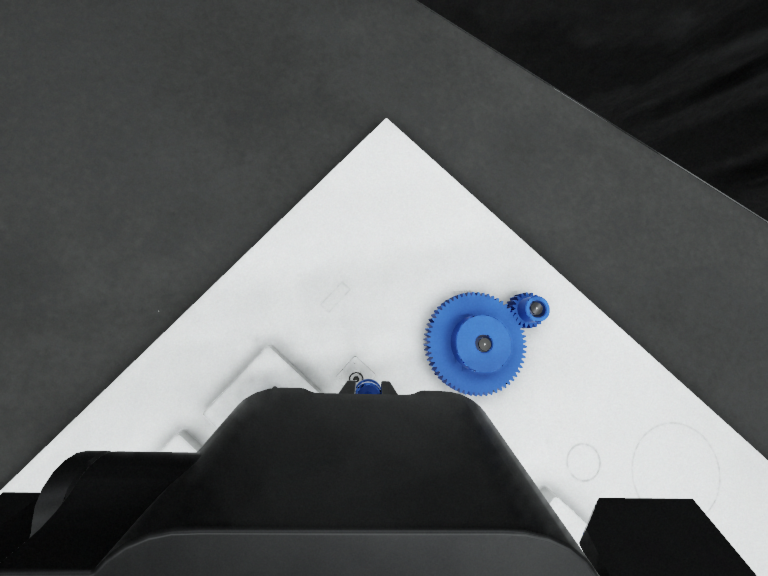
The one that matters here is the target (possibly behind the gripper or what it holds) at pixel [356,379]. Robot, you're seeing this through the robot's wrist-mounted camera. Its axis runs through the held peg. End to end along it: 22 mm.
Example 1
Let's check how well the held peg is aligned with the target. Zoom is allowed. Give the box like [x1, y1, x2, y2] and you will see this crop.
[320, 340, 420, 440]
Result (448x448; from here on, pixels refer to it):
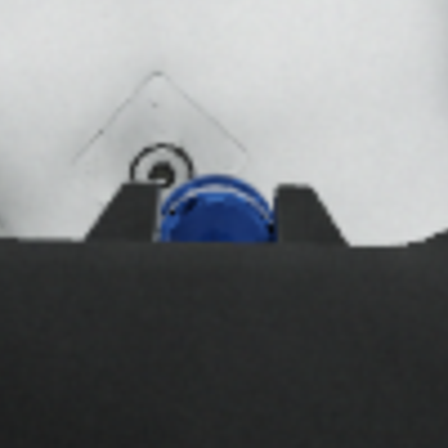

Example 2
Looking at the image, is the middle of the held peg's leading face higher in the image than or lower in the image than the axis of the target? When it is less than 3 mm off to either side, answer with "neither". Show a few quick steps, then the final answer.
Leading end at (215, 236), target at (162, 178)
Gap along the axis ≈ 16.1 mm
Pushed straight on, it lands at (209, 216)
Its miss has a component of 38.7 px toward the bottom of the picture
Scale that way ≈ 8.25 px/mm
Offset = 38.7 / 8.25 = 4.7 mm
=> Lower

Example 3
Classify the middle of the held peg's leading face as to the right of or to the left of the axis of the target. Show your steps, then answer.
Leading end at (215, 236), target at (162, 178)
Gap along the axis ≈ 16.1 mm
Pushed straight on, it lands at (209, 216)
Its miss has a component of 47.3 px to the right
Scale that way ≈ 8.03 px/mm
Offset = 47.3 / 8.03 = 5.9 mm
=> Right

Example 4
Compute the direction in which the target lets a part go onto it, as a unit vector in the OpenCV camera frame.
[-0.10, 0.14, 0.99]

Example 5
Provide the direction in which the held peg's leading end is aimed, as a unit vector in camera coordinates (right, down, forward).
[-0.04, 0.17, 0.99]

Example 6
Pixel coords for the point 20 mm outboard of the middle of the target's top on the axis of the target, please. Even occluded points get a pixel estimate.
(165, 200)

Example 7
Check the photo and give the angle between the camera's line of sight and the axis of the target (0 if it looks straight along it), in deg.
7°

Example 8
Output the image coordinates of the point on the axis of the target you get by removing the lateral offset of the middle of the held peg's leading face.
(164, 195)
